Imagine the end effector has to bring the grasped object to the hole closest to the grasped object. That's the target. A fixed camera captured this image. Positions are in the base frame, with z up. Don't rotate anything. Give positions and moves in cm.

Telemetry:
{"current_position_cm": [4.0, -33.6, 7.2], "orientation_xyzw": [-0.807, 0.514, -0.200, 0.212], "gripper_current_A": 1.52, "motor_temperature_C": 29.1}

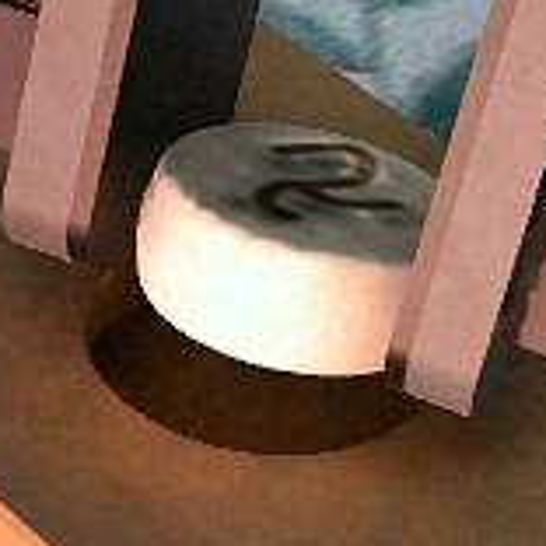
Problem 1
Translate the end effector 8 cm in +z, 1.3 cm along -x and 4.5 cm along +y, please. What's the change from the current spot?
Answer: [-1.3, 4.5, 8.0]
